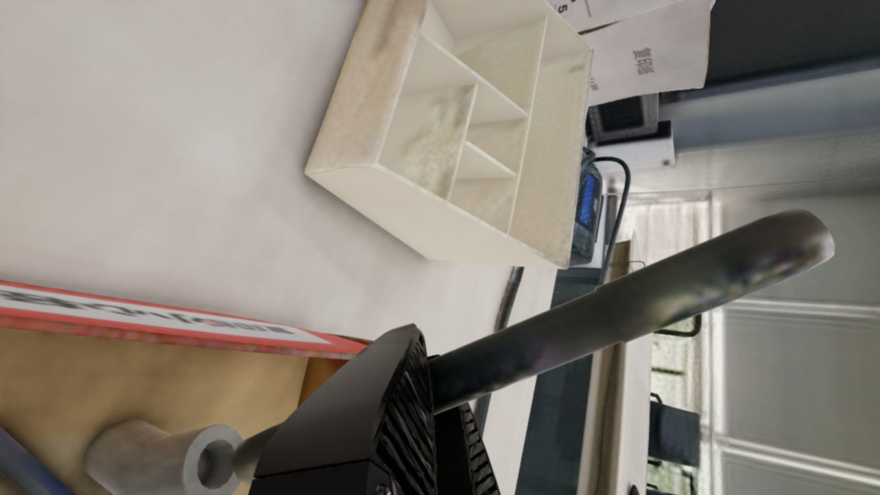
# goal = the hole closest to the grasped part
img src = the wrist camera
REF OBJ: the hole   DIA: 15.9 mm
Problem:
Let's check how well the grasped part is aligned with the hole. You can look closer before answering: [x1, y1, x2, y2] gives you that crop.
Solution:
[110, 295, 310, 495]
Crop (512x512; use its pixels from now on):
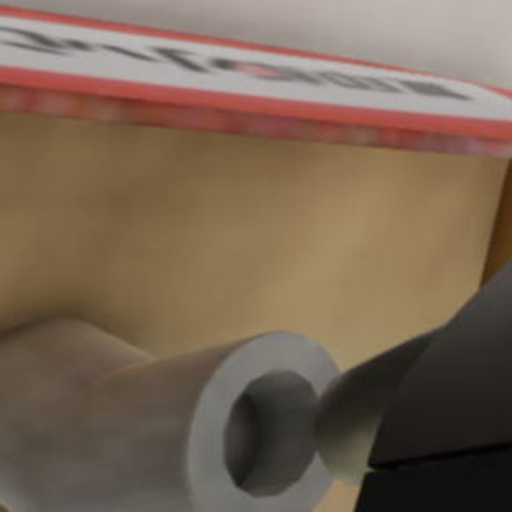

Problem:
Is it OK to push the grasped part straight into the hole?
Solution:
No. Tilt the grasped part's tail end 9° down in the image and 3° towards the camera, pivoting on its leading end. Move the grasped part 1 mm up in the image and 7 mm away from the camera. Then push it straight in.
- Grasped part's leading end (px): (347, 429)
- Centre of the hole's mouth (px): (274, 431)
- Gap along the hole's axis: 20 mm
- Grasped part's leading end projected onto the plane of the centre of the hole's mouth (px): (228, 452)
